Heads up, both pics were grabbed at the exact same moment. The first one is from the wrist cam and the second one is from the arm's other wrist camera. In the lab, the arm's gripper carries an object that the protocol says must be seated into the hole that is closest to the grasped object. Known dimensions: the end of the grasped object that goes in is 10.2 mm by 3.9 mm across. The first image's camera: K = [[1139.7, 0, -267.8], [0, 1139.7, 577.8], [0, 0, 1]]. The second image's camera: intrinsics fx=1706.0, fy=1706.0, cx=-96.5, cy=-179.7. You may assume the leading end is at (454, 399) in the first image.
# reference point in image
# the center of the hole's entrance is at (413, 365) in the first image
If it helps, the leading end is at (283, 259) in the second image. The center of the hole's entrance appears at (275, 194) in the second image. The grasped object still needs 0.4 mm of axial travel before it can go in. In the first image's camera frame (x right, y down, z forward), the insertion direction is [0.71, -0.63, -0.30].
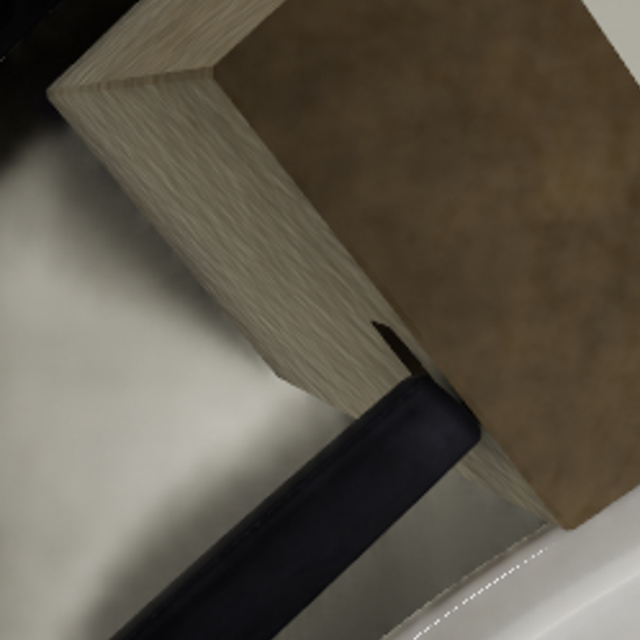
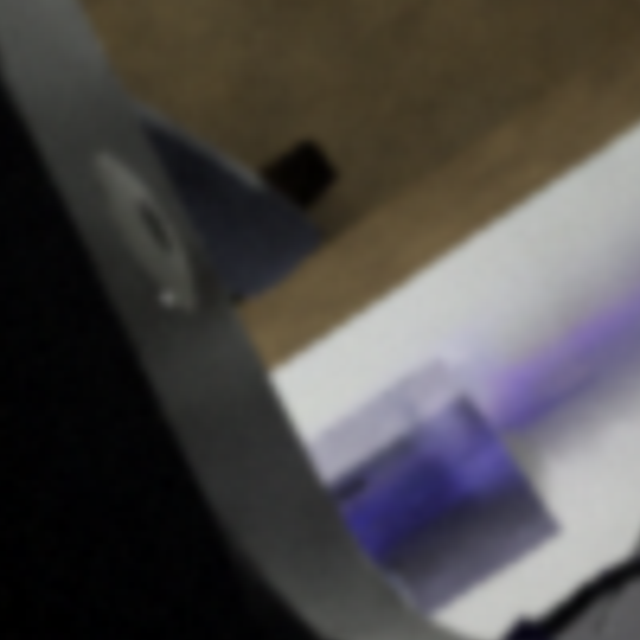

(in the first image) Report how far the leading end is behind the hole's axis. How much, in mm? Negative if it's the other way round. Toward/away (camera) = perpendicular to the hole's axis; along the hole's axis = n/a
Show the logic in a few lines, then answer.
The first image: leading end at (454, 399), hole at (413, 365)
The second image: leading end at (283, 259), hole at (275, 194)
Let g be the gap along the axis, d the offset away from the first image's camera, and s the offset downward in the first image
s ≈ 4.9 mm
In the first image it looks -0.4 mm out along the axis: 0.98 g + 0.21 d = -0.4
In the second image it looks -4.6 mm out along the axis: 0.33 g + 0.89 d - 0.31 s = -4.6
Solving: g = 0.4 mm, d = -3.6 mm
=> -3.6

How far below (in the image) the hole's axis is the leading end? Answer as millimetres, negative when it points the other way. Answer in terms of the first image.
4.9

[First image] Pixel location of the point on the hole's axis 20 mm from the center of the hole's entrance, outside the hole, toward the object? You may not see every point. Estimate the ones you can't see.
(246, 495)

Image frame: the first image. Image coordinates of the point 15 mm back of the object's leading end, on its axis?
(331, 511)

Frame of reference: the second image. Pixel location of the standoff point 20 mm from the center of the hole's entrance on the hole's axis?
(219, 135)

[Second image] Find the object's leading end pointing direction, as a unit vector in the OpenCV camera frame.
[0.48, 0.34, 0.81]

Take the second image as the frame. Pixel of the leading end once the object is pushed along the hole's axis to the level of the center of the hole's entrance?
(284, 260)

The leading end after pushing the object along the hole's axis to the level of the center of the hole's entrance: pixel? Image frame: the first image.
(457, 397)

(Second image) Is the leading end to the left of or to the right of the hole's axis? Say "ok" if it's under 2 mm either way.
ok

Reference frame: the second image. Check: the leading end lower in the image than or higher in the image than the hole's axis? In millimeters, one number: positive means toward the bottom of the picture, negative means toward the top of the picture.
6.1

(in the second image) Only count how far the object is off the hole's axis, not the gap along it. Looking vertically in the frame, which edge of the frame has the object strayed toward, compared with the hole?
The bottom edge
